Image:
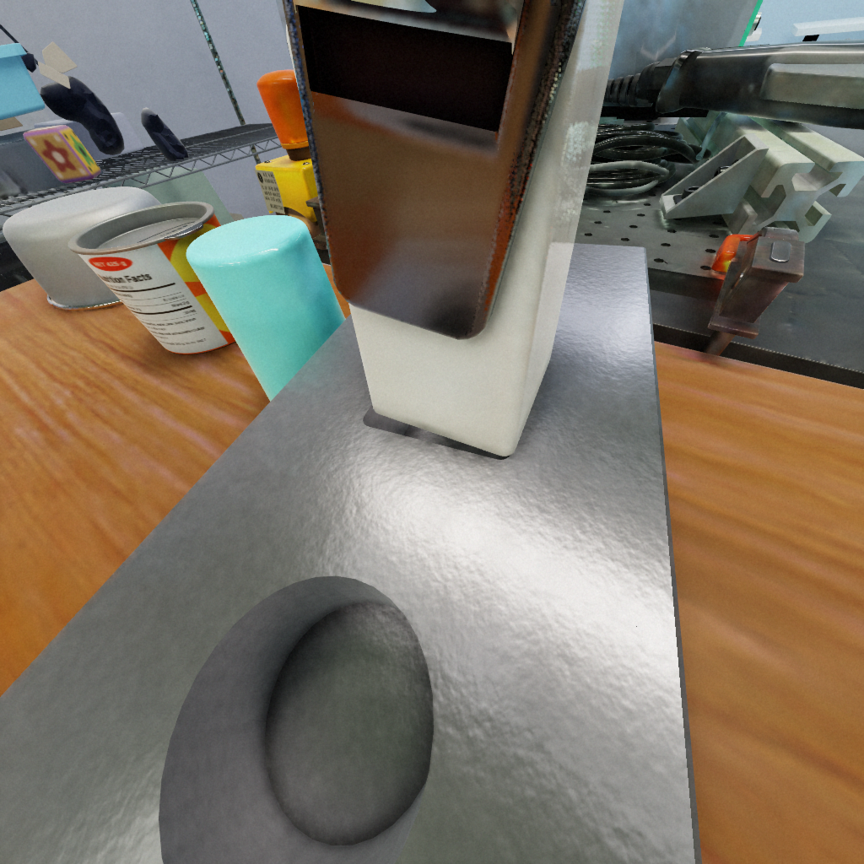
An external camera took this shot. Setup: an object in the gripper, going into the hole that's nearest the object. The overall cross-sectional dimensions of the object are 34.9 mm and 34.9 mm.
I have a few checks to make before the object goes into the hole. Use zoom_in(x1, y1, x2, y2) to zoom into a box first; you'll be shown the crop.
zoom_in(290, 180, 670, 560)
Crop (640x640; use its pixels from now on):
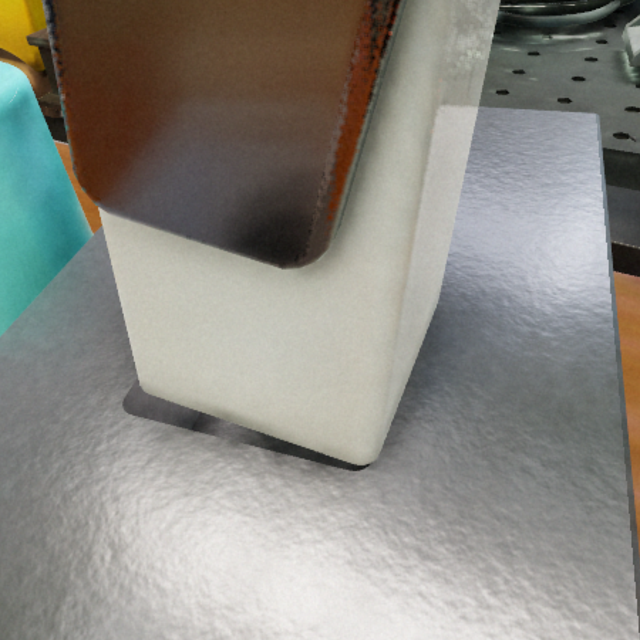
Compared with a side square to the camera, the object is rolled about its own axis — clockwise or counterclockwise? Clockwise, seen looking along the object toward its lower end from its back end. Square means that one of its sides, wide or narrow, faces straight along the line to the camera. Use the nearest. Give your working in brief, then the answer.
Across its lower end, its midline runs from [193, 316] to [410, 376]
Square to the camera, that would run from [180, 345] to [413, 342]
So it's rolled about 22° clockwise
=> clockwise
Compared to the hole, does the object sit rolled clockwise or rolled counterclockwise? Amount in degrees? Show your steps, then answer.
Across its lower end, its midline runs from [193, 316] to [410, 376]
Matched to the hole, that would run from [188, 323] to [412, 367]
So it's rolled about 6° clockwise
=> clockwise, 6°
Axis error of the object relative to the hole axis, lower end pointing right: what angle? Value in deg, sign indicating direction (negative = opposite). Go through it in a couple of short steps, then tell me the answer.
Lower end at [294, 344]
10 mm back along its center line: [294, 291]
If it were straight, that would be at [294, 290]
The difference has a component of 0.1 px left
At about 7.44 px/mm, that's 0.1 / 7.44 = 0.0 mm
Its back end leans asin(0.0 / 10) = 0° that way
=> 0
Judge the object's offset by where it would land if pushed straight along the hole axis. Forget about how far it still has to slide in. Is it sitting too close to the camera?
Yes
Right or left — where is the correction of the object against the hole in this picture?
Left
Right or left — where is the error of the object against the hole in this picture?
Right
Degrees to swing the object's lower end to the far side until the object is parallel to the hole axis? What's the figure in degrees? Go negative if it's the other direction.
-1
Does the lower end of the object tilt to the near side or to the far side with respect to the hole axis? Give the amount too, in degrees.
far side, 1°
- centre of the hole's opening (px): [275, 349]
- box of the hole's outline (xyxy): [115, 264, 415, 475]
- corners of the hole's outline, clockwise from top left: [211, 264], [415, 296], [368, 475], [115, 410]
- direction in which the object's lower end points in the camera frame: [0.08, 0.59, 0.80]
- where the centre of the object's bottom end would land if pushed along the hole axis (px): [294, 357]
